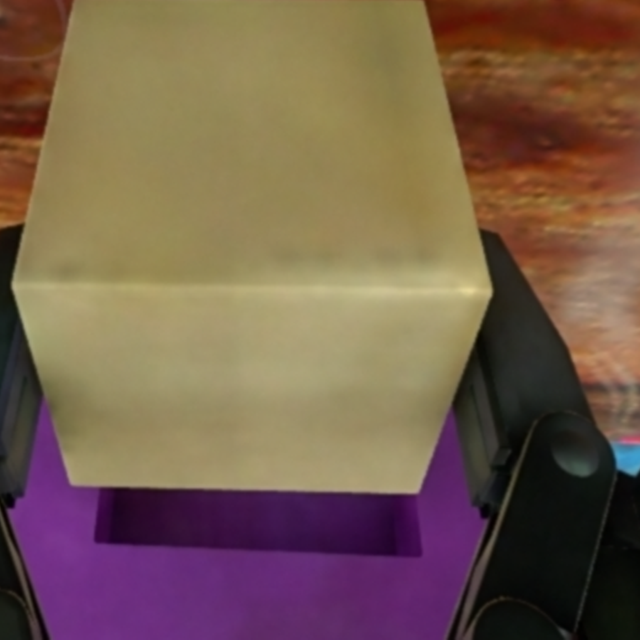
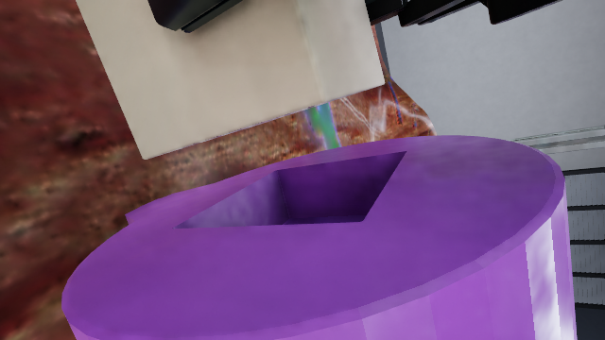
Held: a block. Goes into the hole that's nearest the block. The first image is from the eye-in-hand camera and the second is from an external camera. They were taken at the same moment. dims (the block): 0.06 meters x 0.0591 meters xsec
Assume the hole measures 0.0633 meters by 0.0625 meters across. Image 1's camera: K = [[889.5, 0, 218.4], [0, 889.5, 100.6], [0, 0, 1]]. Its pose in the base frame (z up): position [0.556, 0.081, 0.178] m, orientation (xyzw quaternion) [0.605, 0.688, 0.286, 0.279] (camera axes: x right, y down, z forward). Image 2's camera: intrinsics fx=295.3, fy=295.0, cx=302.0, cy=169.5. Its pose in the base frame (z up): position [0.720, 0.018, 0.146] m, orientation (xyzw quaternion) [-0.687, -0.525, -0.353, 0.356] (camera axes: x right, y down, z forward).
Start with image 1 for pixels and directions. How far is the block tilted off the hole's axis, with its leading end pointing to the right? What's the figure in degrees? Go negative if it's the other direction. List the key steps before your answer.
Leading end at (243, 337)
50 mm back along its center line: (248, 165)
If it were straight, that would be at (253, 179)
The difference has a component of 5.9 px to the left
At about 6.49 px/mm, that's 5.9 / 6.49 = 0.9 mm
Its rear end leans asin(0.9 / 50) = 1° that way, so its leading end points to the right
So: +1

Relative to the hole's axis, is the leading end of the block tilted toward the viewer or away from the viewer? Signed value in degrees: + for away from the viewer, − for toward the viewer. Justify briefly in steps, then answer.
If it were straight, the block would be seen about 28° from end-on
It's seen about 31° from end-on
Its rear end leans 31 - 28 = 3° away from the viewer, so its leading end points toward the viewer
So: -3
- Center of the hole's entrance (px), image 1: (257, 393)
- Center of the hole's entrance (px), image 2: (301, 185)
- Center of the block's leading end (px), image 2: (277, 118)
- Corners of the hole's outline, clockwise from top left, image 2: (171, 228), (276, 170), (406, 151), (362, 222)
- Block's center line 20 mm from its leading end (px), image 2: (257, 56)
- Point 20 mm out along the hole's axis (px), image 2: (287, 130)
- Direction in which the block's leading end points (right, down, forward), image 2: [0.30, 0.94, 0.18]
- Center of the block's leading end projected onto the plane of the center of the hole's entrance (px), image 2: (296, 189)
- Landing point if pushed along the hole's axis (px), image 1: (239, 393)

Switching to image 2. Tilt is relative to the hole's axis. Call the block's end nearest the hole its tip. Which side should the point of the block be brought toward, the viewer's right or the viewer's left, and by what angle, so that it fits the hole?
The viewer's left, 3°

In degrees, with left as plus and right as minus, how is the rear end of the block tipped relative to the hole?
+3°
